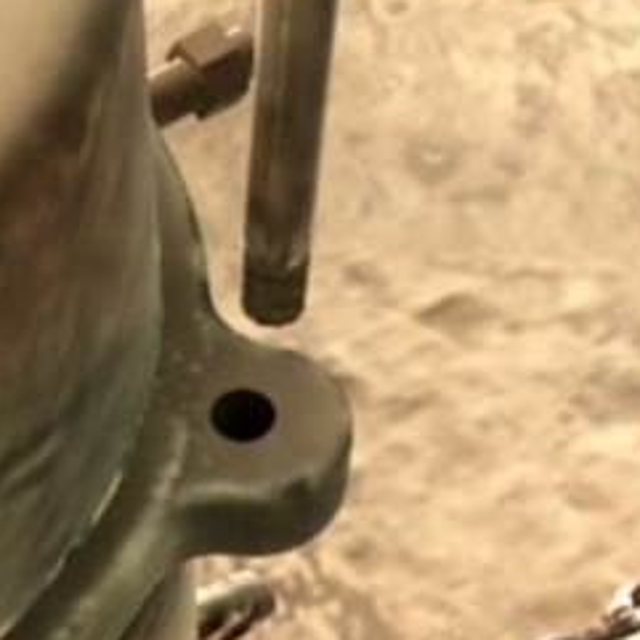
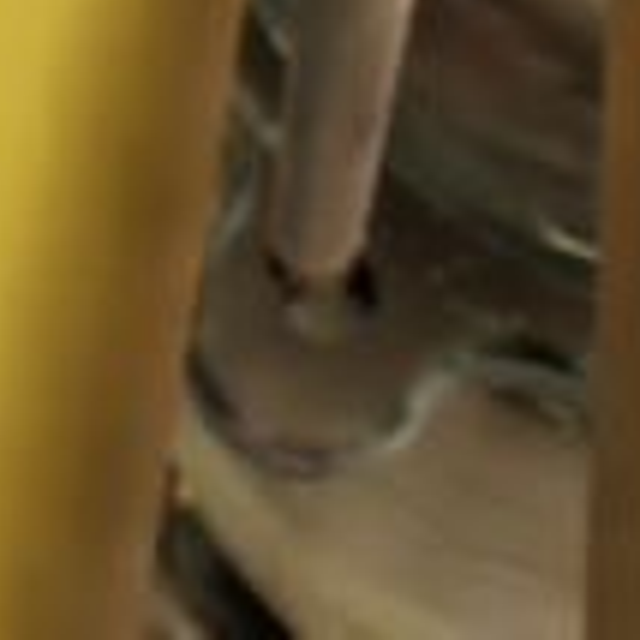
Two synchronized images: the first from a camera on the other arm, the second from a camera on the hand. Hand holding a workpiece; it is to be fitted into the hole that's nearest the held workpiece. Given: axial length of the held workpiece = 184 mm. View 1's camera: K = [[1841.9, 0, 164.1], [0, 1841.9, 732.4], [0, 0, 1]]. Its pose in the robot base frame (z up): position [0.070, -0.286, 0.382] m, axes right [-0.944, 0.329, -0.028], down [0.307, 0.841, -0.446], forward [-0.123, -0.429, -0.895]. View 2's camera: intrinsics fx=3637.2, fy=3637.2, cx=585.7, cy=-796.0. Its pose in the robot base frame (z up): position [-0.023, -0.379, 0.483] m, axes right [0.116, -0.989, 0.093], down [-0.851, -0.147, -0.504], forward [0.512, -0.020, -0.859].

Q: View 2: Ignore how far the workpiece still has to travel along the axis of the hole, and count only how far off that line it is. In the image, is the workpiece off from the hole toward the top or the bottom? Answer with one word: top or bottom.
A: bottom

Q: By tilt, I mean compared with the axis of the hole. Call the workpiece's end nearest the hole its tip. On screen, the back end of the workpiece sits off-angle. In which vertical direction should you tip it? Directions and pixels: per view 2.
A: Up

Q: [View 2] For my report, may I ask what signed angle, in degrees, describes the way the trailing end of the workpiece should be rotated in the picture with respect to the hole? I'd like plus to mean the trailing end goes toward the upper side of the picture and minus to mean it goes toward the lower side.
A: +2°

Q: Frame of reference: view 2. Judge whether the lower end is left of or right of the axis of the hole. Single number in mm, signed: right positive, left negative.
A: -1.6

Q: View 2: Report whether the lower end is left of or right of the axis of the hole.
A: Left

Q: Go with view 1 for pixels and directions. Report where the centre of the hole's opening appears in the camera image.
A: (242, 415)

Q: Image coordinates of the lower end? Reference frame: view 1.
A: (272, 306)

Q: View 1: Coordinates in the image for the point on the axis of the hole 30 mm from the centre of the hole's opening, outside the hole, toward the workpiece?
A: (246, 174)

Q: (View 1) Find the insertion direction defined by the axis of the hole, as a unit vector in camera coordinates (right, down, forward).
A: [0.03, 0.45, 0.89]

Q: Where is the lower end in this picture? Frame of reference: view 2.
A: (311, 257)

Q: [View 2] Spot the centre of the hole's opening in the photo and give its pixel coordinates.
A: (330, 294)

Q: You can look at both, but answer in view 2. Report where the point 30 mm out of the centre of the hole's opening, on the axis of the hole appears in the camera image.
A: (347, 164)

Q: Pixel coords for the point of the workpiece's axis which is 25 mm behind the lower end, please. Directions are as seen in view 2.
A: (327, 159)

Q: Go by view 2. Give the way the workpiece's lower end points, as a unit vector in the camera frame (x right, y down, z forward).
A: [-0.10, 0.47, 0.88]

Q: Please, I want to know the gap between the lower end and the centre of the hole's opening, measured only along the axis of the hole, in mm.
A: 15.7

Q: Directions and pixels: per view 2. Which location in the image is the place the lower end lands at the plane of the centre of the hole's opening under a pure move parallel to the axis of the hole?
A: (304, 321)

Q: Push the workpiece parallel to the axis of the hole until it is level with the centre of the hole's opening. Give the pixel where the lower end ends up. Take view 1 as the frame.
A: (268, 422)

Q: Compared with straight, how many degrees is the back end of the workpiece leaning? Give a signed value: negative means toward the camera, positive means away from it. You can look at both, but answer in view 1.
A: +2°
